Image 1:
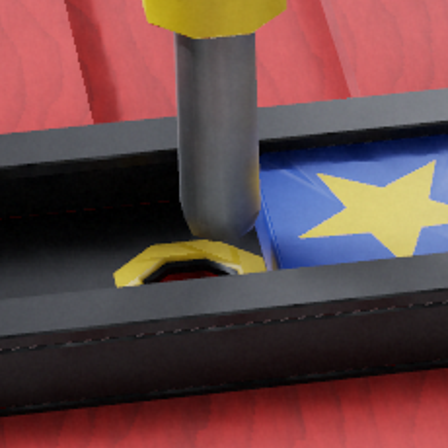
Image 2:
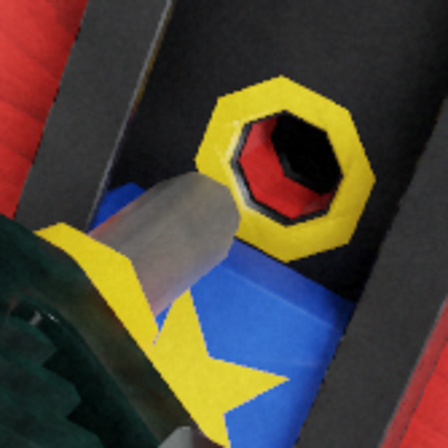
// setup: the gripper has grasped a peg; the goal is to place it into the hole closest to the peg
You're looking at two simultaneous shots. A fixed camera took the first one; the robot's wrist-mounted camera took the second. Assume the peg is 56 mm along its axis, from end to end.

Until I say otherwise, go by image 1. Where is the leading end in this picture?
[221, 226]
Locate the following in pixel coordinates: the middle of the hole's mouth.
[192, 282]
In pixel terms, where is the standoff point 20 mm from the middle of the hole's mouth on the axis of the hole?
[186, 139]
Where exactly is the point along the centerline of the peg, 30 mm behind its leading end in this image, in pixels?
[213, 3]
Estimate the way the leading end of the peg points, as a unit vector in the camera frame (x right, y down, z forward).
[0.01, 0.86, 0.51]
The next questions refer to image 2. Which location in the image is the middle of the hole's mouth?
[283, 170]
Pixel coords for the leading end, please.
[205, 210]
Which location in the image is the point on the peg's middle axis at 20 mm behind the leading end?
[118, 277]
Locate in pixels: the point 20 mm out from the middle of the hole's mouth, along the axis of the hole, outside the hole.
[202, 230]
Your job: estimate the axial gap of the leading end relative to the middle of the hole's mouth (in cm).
1.0 cm
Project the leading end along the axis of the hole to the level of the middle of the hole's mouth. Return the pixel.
[243, 182]
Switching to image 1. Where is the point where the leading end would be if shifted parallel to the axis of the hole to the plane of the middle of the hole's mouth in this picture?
[223, 295]
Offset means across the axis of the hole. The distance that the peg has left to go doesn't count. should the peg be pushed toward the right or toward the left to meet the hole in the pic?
toward the left
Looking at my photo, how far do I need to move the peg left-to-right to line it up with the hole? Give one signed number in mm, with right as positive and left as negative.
-4 mm
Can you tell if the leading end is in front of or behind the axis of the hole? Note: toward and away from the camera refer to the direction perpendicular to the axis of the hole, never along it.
In front
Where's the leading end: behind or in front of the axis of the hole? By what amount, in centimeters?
In front, 0.3 cm
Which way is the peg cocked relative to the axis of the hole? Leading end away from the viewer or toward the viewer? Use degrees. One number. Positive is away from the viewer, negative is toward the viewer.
-1
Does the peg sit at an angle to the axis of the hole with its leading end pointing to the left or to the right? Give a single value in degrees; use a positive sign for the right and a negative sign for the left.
0
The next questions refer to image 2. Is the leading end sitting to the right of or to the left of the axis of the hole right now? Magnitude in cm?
Left, 0.4 cm
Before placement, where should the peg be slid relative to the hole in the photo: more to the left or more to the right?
It should be slid more to the right.
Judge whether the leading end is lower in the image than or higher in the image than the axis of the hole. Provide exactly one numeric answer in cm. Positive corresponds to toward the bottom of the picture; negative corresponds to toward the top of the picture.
0.2
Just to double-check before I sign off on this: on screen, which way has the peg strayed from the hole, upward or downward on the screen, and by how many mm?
Downward, 2 mm
